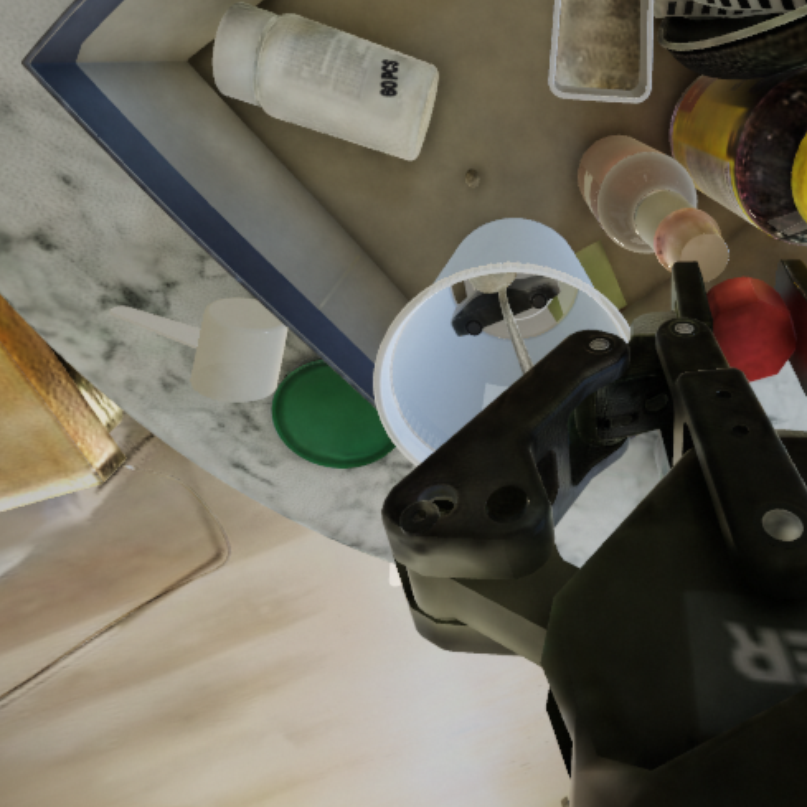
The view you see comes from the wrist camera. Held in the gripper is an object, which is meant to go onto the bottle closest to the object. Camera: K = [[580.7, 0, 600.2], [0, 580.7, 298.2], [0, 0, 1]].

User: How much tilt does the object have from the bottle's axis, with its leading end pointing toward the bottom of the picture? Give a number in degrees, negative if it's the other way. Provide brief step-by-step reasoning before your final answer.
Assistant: Leading end at (739, 317)
10 mm back along its center line: (746, 335)
If it were straight, that would be at (753, 332)
The difference has a component of 2.9 px toward the bottom of the picture
At about 3.47 px/mm, that's 2.9 / 3.47 = 0.8 mm
Its rear end leans asin(0.8 / 10) = 5° that way, so its leading end points toward the top of the picture
=> -5
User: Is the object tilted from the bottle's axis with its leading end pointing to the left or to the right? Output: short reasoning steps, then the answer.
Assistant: Leading end at (739, 317)
10 mm back along its center line: (746, 335)
If it were straight, that would be at (753, 332)
The difference has a component of 6.5 px to the left
At about 3.63 px/mm, that's 6.5 / 3.63 = 1.8 mm
Its rear end leans asin(1.8 / 10) = 10° that way, so its leading end points to the right
=> right
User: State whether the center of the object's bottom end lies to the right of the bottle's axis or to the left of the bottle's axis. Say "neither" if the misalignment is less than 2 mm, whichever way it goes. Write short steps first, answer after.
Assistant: Leading end at (739, 317), bottle at (704, 258)
Gap along the axis ≈ 48.1 mm
Pushed straight on, it lands at (688, 263)
Its miss has a component of 15.8 px to the left
Scale that way ≈ 2.73 px/mm
Offset = 15.8 / 2.73 = 5.8 mm
=> left
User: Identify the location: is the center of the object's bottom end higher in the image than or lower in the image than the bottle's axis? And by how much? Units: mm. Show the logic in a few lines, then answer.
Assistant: Leading end at (739, 317), bottle at (704, 258)
Gap along the axis ≈ 48.1 mm
Pushed straight on, it lands at (688, 263)
Its miss has a component of 4.0 px toward the bottom of the picture
Scale that way ≈ 2.69 px/mm
Offset = 4.0 / 2.69 = 1.5 mm
=> lower, 1.5 mm
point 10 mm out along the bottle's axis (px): (713, 267)
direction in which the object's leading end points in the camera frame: [0.03, -0.45, 0.89]
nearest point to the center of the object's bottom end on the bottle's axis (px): (759, 310)
